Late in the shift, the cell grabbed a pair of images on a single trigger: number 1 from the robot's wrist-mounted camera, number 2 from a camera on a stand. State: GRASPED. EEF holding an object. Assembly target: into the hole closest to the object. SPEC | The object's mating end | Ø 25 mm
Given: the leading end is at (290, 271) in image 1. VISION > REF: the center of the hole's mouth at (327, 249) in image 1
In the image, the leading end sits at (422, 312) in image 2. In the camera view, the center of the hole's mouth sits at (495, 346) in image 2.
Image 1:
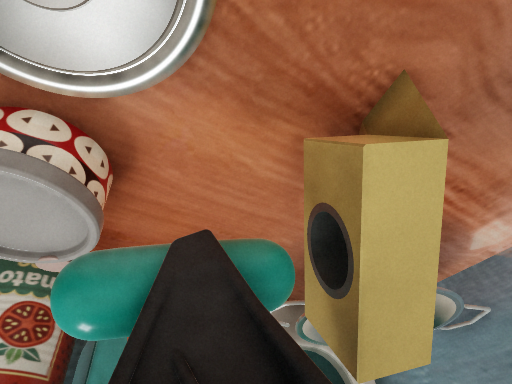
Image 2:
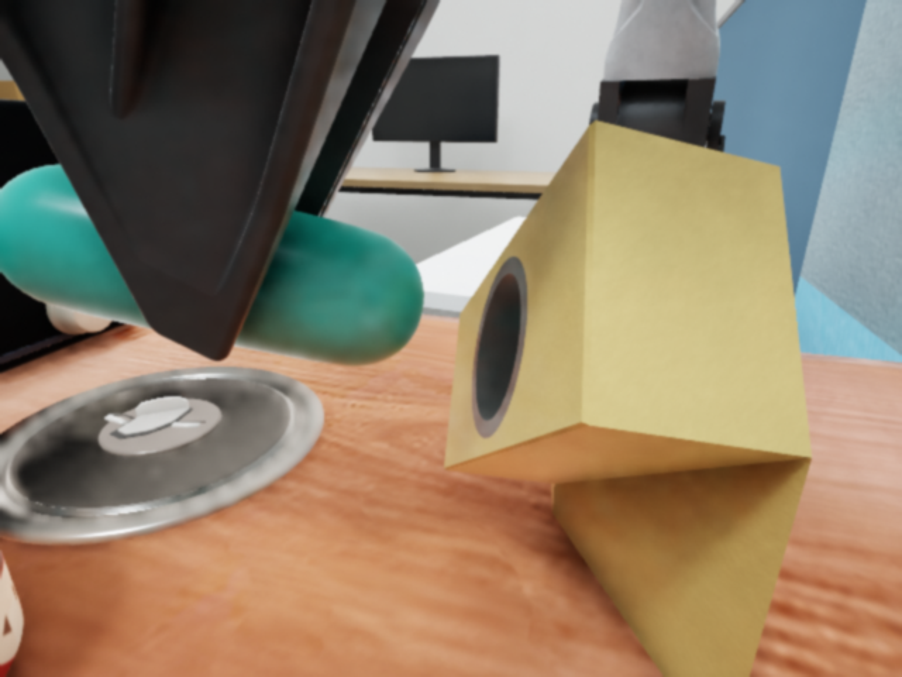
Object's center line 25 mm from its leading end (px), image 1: (221, 279)
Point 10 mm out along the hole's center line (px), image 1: (302, 253)
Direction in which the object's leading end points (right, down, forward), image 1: [0.93, -0.03, 0.35]
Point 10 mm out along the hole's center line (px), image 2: (445, 338)
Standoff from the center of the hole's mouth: 15 mm
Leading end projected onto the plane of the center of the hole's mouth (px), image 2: (503, 326)
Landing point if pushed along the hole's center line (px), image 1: (330, 264)
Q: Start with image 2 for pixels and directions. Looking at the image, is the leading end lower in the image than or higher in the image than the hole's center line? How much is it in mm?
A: 4 mm higher
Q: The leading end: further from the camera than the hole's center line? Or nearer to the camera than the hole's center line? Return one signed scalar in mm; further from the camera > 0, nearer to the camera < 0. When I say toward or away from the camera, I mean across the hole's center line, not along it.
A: -3
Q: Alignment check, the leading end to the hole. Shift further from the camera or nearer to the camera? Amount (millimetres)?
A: 3 mm further
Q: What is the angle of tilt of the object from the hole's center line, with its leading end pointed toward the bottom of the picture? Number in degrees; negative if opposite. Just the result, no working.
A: +2
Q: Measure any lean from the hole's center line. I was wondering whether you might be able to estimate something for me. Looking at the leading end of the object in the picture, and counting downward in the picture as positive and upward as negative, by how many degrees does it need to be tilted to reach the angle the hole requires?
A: -2°
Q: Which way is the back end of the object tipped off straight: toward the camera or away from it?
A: The back end is tipped away from the camera.
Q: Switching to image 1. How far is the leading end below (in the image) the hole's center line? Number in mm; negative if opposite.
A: +5
